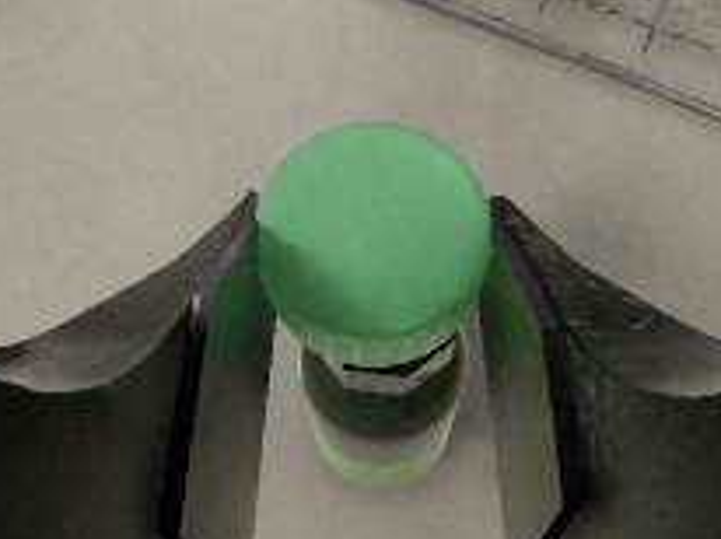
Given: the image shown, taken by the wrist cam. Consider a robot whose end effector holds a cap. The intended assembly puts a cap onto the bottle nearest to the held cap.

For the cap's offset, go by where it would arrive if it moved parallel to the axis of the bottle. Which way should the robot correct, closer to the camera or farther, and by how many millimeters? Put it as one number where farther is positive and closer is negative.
+2.0 mm
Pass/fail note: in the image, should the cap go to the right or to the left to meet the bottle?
To the right
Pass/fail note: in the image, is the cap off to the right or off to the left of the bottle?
Off to the left
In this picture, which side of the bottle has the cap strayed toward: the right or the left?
It has strayed toward the left.
